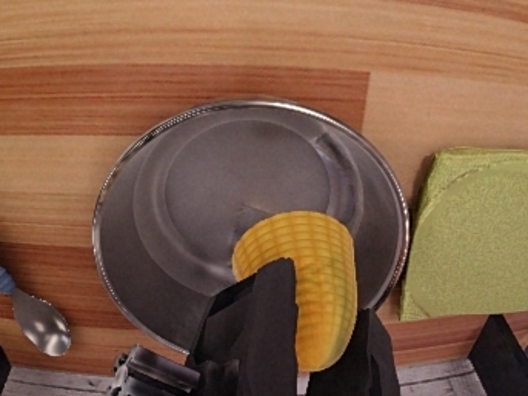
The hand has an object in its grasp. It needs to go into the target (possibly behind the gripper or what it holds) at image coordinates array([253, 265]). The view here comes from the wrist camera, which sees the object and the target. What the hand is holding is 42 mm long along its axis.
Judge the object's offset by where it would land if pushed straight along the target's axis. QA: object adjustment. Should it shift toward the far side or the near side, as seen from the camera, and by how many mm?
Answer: Far side, 6 mm
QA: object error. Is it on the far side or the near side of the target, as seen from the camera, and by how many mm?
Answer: Near side, 6 mm
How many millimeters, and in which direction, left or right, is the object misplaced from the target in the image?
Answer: 14 mm, right
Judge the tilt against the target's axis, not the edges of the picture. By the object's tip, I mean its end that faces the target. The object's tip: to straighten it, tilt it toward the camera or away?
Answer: Away, by 6°.
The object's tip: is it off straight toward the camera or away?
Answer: Toward, by 6°.
